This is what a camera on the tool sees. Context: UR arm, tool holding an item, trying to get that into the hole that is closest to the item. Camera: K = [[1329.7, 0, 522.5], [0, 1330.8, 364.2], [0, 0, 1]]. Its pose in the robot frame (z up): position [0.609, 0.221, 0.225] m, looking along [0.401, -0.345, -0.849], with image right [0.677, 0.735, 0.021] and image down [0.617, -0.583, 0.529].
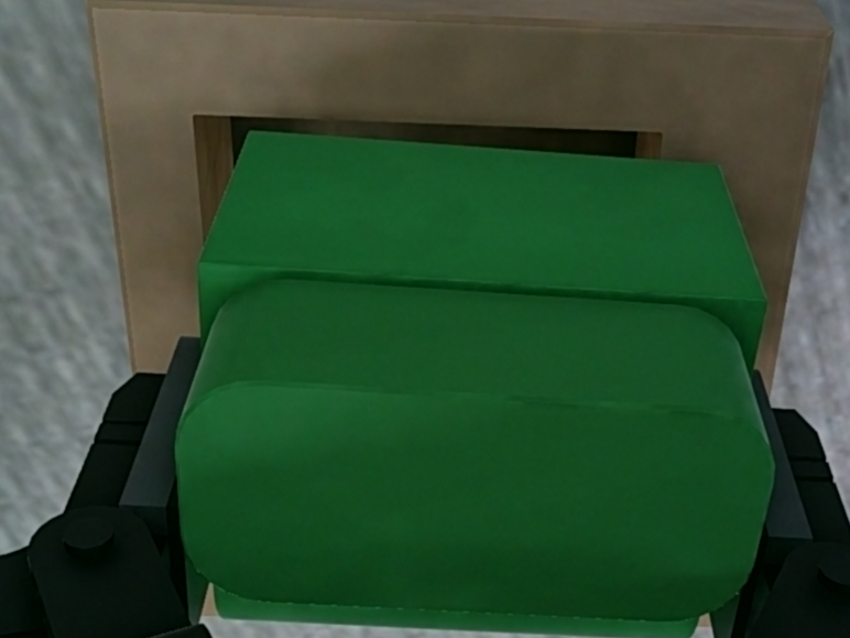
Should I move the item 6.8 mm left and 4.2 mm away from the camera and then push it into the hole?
Not yet. Turn the item 2° counterclockwise, as seen from its rear end. Then make that move, and push it straight in.
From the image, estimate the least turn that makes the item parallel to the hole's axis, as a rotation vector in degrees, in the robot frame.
[0, 0, 0]
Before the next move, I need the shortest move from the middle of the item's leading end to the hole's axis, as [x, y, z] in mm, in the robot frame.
[-2.1, -7.7, 0.0]
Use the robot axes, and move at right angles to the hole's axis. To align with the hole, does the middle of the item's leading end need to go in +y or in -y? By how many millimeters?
7.7 mm -y
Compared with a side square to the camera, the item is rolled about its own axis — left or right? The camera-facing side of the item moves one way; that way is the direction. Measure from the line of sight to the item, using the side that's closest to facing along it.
Right
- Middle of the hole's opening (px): (426, 326)
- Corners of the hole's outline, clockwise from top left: (192, 114), (662, 132), (621, 502), (224, 492)
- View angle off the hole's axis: 30°
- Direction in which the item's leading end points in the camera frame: [-0.02, -0.54, 0.84]
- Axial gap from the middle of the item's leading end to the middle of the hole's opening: 12.8 mm
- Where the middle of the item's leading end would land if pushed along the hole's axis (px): (472, 304)
